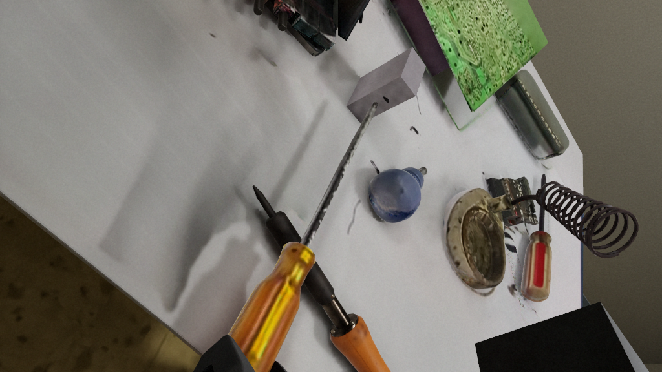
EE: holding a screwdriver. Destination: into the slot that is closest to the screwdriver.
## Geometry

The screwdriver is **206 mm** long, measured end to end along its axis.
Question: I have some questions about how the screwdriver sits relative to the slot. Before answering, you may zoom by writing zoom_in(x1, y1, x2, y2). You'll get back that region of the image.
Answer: zoom_in(320, 50, 420, 150)
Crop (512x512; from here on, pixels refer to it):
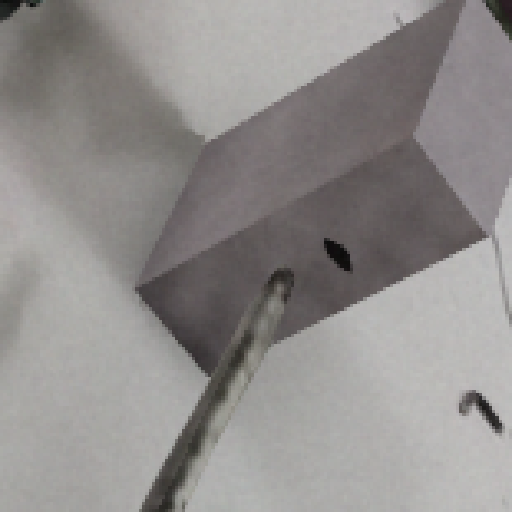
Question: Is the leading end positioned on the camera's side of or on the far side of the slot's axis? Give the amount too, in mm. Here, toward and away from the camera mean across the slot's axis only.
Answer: 2.6 mm to the camera's side
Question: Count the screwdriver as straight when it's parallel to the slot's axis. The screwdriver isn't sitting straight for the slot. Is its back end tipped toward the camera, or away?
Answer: Away
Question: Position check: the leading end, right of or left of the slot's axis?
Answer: left
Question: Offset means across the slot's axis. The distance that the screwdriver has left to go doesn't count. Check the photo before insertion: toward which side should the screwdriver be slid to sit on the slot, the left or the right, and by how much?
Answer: The right, 5.5 mm
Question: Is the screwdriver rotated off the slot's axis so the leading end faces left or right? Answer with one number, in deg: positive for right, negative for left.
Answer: 3
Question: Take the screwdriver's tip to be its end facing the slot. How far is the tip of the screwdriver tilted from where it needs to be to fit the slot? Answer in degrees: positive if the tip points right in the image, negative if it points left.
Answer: +3°
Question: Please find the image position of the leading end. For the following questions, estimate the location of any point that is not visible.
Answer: (287,271)
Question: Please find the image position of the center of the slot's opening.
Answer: (339,254)
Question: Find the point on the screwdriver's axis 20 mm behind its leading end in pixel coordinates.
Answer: (240,362)
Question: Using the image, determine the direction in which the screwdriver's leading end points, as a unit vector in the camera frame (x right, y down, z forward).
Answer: [0.37, -0.70, 0.61]
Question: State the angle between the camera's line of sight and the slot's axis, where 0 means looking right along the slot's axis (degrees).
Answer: 36
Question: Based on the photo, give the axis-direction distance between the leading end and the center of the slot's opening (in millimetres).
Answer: 11.1
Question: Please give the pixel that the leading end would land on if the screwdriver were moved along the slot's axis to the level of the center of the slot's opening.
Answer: (307,224)
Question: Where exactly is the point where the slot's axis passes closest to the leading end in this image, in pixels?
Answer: (320,301)
